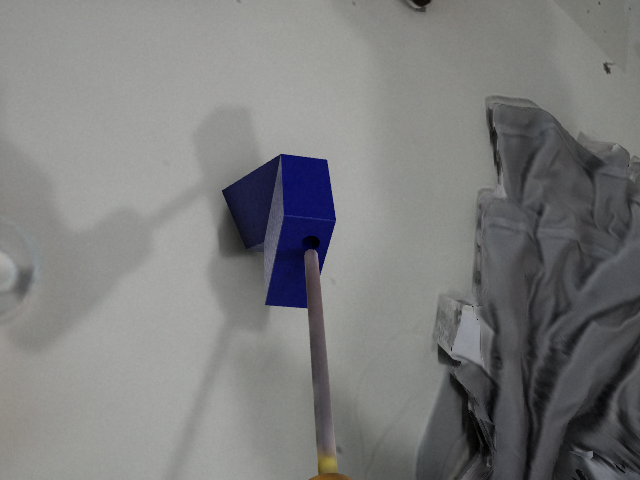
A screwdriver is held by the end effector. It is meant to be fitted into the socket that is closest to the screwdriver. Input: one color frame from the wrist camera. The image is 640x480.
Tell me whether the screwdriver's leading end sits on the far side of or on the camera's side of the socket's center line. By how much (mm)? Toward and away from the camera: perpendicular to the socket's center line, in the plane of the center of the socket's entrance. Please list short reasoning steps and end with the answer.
Leading end at [311, 254], socket at [310, 243]
Gap along the axis ≈ 2.4 mm
Pushed straight in, it lands at [310, 249]
Its miss has a component of 6.8 px away from the camera
Scale that way ≈ 2.11 px/mm
Offset = 6.8 / 2.11 = 3.2 mm
Answer: Far side, 3.2 mm
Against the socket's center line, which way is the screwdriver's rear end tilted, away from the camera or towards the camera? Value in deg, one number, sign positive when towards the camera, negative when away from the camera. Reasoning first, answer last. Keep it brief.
If it were straight, the screwdriver would be seen about 44° from end-on
It's seen about 38° from end-on
Its rear end leans 44 - 38 = 6° towards the camera, so its leading end points away from the camera
Answer: 6
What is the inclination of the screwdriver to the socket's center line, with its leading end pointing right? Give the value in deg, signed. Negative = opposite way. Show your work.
Leading end at [311, 254]
50 mm back along its center line: [318, 365]
If it were straight, that would be at [322, 377]
The difference has a component of 2.7 px left
At about 3.59 px/mm, that's 2.7 / 3.59 = 0.8 mm
Its rear end leans asin(0.8 / 50) = 1° that way, so its leading end points right
Answer: 1
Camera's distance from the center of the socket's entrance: 20.2 cm
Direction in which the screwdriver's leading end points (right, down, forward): [-0.05, -0.59, 0.80]
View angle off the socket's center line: 43°
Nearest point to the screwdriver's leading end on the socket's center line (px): [311, 247]
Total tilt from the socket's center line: 6°
